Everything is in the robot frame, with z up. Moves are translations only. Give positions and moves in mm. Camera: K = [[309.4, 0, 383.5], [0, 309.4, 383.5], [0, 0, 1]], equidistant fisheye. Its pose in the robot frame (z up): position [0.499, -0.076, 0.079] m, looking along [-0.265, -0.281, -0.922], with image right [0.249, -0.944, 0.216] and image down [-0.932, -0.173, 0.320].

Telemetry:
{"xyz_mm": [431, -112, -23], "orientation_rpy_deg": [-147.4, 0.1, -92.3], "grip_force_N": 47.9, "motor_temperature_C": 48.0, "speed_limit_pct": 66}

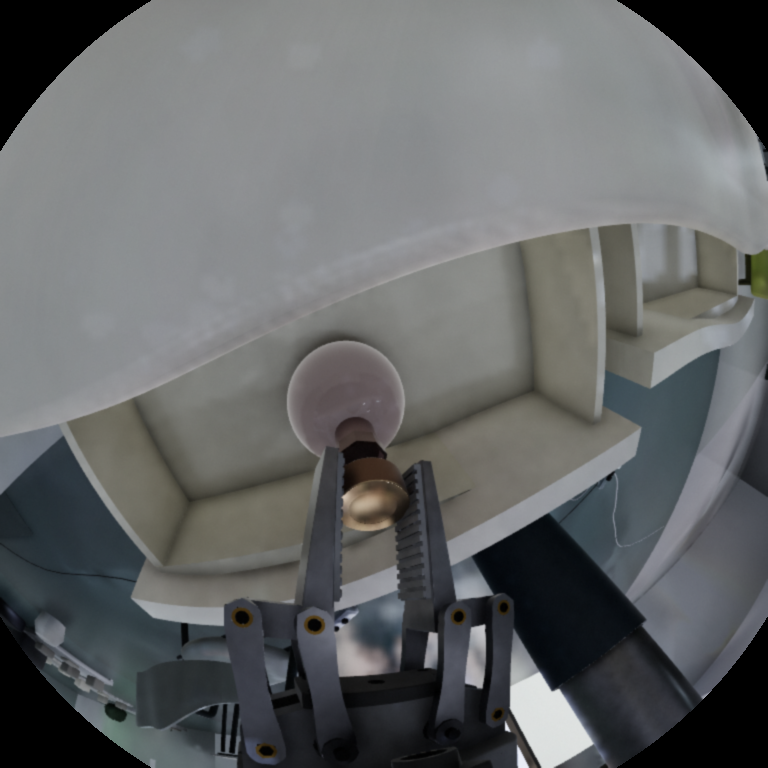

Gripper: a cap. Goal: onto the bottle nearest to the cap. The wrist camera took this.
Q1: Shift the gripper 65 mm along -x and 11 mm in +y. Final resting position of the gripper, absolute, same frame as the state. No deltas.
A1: [366, -101, -23]
